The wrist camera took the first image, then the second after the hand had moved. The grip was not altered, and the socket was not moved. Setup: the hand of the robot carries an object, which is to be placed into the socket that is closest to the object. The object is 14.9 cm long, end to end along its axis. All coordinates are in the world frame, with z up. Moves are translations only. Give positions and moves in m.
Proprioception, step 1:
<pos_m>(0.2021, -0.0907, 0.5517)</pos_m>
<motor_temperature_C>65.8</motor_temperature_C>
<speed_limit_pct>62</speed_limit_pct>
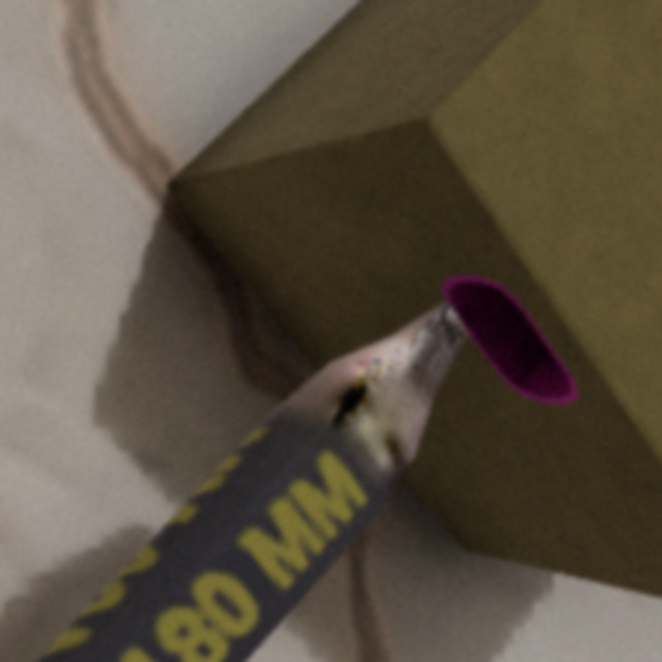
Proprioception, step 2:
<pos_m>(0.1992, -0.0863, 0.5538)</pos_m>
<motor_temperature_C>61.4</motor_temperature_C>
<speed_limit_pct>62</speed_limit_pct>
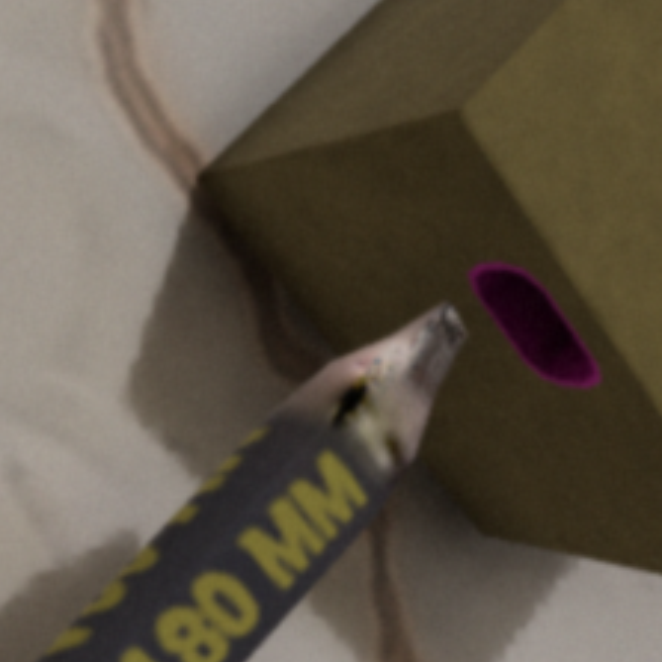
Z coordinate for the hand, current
0.5538
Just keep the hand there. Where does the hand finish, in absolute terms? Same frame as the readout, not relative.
(0.1992, -0.0863, 0.5538)
